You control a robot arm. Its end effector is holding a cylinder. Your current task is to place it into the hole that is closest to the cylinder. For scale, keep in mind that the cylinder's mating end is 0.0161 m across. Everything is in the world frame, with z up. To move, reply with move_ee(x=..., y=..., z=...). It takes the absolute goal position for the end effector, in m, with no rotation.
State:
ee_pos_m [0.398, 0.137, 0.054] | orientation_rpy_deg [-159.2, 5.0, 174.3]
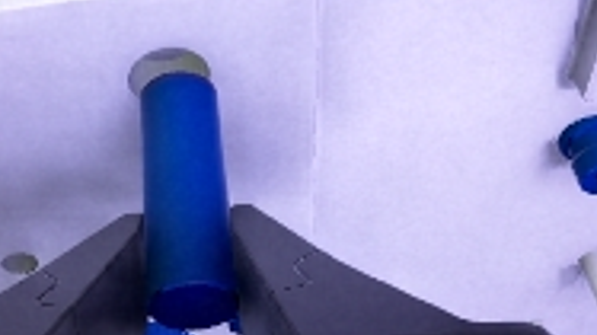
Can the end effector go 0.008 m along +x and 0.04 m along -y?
move_ee(x=0.406, y=0.097, z=0.054)
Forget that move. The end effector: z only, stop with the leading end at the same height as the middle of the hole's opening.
move_ee(x=0.398, y=0.137, z=0.050)
